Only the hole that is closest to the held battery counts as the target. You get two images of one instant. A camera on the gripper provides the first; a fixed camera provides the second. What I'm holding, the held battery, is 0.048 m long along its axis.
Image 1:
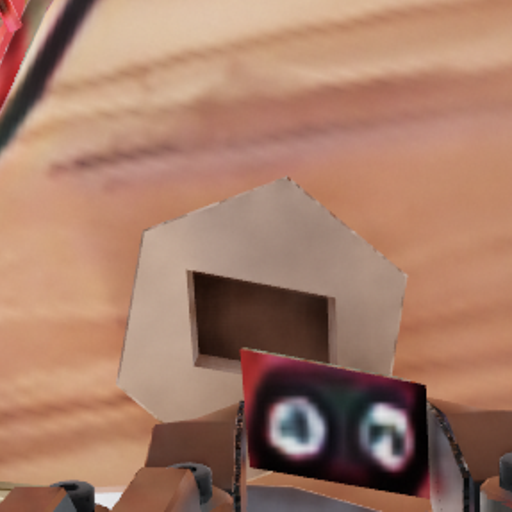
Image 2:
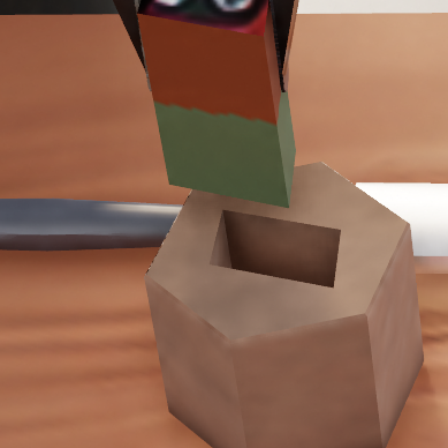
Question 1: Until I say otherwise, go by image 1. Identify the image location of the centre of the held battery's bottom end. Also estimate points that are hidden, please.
(322, 408)
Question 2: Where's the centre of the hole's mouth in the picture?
(261, 330)
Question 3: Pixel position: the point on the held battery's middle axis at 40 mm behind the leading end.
(332, 422)
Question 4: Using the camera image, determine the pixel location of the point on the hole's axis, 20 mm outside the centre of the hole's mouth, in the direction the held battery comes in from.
(262, 337)
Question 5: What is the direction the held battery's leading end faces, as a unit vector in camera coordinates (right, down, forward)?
[0.03, 0.14, 0.99]
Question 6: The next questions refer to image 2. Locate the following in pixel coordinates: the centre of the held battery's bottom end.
(234, 169)
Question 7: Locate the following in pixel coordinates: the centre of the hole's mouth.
(277, 248)
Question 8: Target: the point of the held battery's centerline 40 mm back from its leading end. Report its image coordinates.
(211, 26)
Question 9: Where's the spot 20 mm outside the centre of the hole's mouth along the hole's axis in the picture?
(266, 175)
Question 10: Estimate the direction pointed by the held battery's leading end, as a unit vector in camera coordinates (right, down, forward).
[0.12, 0.69, 0.72]
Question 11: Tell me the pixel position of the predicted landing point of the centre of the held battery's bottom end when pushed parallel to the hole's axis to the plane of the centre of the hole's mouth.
(239, 204)
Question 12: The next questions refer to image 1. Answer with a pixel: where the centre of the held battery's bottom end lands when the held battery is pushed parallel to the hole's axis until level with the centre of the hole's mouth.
(319, 402)
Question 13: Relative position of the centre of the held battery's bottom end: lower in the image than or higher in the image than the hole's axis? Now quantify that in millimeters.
lower, 13 mm
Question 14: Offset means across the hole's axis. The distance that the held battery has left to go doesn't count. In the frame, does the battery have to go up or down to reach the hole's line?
It has to go up in the frame.
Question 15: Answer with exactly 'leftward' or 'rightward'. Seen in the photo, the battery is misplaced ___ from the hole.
rightward
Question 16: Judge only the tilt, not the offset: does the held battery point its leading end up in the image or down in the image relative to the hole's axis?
down
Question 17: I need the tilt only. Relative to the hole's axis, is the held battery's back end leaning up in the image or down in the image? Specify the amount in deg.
up, 4 degrees
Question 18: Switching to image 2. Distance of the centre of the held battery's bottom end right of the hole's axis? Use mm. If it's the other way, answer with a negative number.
-6
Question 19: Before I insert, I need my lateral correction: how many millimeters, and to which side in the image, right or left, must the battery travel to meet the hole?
6 mm, right
